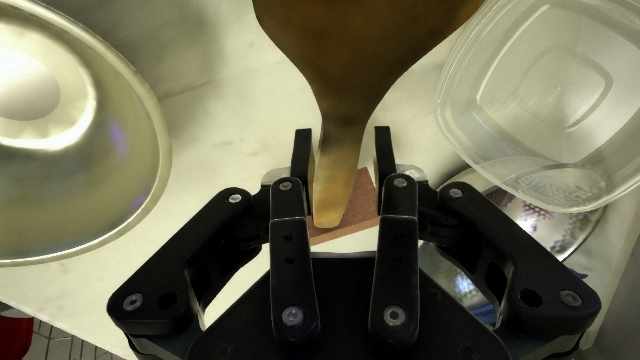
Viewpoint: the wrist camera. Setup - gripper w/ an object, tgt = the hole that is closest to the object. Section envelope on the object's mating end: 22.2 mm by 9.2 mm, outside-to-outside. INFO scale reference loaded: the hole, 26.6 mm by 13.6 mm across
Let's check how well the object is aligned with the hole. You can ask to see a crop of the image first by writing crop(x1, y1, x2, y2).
crop(280, 170, 380, 270)
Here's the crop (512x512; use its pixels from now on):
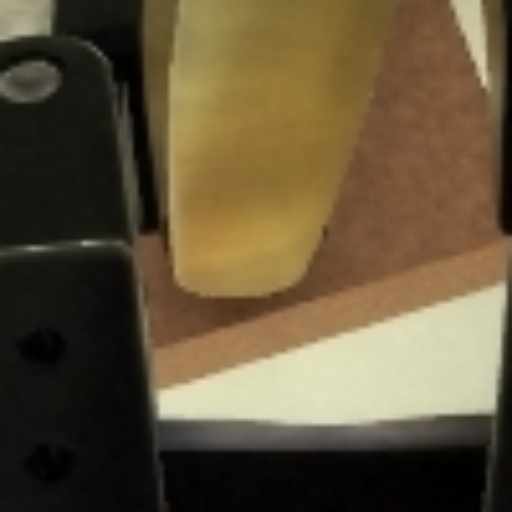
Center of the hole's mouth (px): [243, 231]
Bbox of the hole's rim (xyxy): [158, 177, 327, 284]
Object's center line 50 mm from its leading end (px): [253, 181]
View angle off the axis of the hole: 16°
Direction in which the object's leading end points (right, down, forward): [-0.03, 0.34, 0.94]
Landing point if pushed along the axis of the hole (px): [236, 272]
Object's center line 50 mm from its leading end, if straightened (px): [249, 175]
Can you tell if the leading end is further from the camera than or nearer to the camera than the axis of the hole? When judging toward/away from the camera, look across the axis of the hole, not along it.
Nearer
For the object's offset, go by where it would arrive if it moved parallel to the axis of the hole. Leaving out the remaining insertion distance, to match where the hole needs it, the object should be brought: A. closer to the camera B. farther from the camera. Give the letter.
B
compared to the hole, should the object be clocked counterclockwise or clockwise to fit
counterclockwise
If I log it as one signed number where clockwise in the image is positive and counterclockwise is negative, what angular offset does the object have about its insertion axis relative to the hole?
15°
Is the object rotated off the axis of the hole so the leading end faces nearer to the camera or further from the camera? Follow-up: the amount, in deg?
Further, 1°
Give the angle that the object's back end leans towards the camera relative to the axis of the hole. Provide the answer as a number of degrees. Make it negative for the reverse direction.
1
